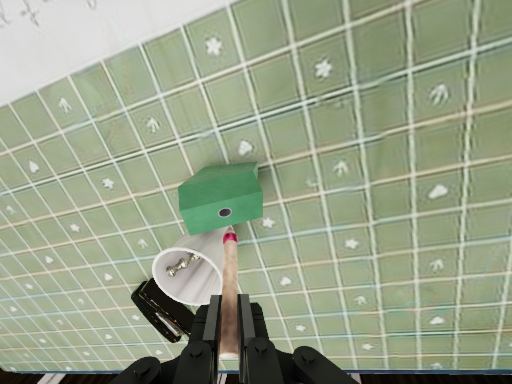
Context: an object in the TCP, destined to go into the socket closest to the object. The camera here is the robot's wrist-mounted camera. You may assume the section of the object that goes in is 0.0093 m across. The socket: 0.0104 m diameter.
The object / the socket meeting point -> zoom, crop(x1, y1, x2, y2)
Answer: crop(200, 170, 300, 270)
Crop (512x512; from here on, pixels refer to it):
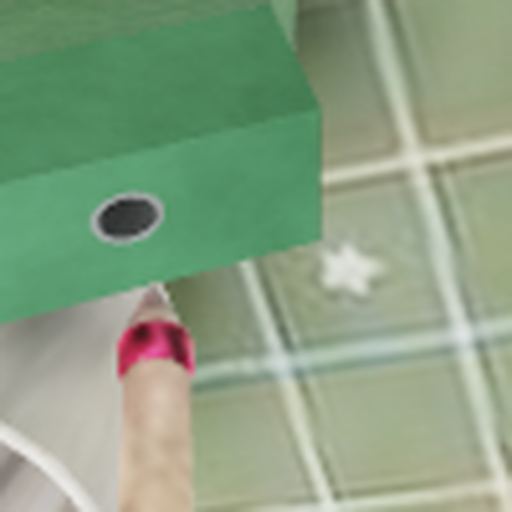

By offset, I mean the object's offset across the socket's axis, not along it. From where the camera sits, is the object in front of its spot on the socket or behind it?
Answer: behind

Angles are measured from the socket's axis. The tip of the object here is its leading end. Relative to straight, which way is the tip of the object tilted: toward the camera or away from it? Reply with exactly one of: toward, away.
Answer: away

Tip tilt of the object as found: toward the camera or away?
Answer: As found, the tip is tilted 3° away from the camera.
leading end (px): [152, 284]
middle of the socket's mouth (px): [127, 218]
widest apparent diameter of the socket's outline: 61 px
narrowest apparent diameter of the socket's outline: 39 px
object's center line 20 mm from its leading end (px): [151, 384]
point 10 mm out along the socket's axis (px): [139, 262]
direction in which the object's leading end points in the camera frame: [-0.09, -0.66, 0.74]
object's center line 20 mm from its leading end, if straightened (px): [178, 382]
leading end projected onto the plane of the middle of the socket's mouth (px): [138, 234]
